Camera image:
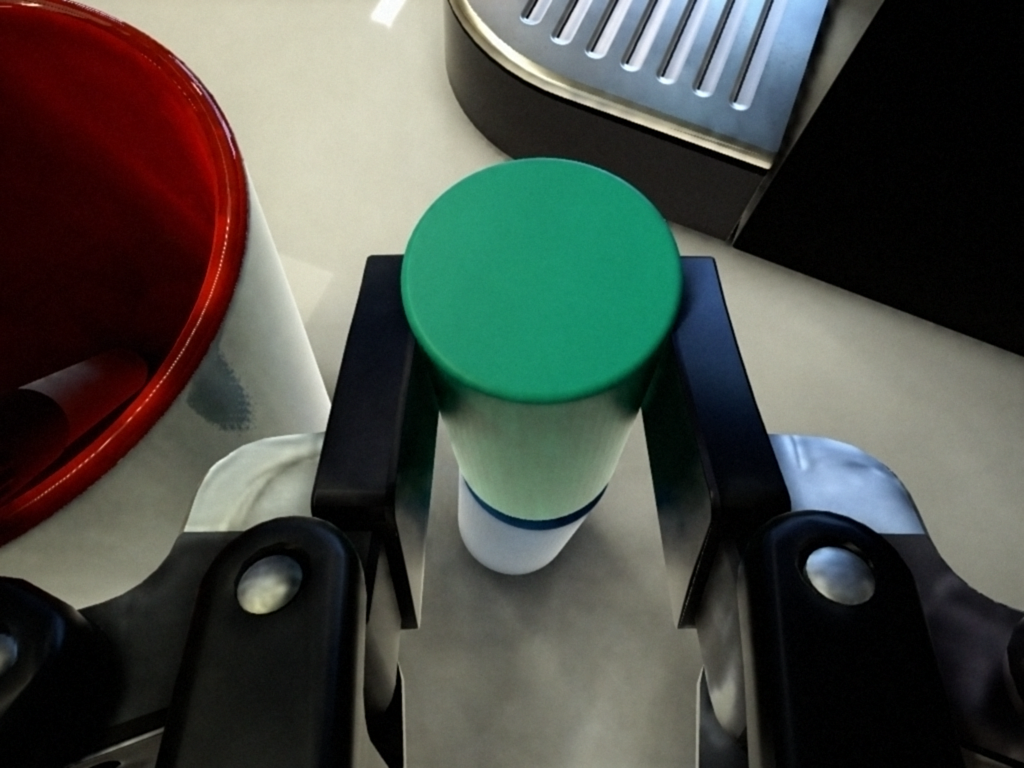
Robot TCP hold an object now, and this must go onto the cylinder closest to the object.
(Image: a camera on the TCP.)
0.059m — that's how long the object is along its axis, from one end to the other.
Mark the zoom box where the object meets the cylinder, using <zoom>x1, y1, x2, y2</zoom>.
<zoom>420, 210, 820, 610</zoom>
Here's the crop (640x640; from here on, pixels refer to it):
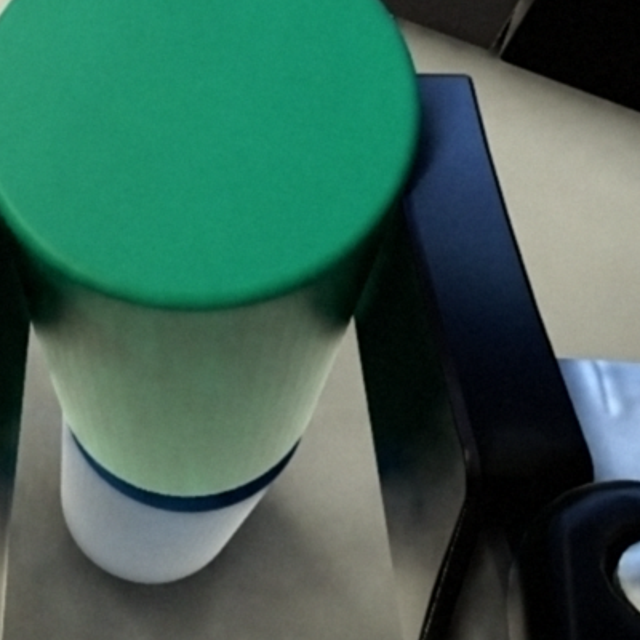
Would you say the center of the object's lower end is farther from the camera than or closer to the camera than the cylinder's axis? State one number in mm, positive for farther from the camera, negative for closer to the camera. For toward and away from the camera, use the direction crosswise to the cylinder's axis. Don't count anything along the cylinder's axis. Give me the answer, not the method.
-0.5
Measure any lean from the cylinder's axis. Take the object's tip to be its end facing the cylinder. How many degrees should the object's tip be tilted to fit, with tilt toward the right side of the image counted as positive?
-5°
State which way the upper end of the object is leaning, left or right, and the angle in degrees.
Left, 5 degrees
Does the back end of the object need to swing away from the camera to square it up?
Yes
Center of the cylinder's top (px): [187, 386]
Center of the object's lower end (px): [187, 367]
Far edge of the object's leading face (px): [224, 251]
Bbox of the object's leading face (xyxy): [56, 247, 318, 497]
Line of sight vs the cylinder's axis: 18°
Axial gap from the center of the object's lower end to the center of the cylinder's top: 8.3 mm
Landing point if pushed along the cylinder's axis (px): [180, 389]
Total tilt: 5°
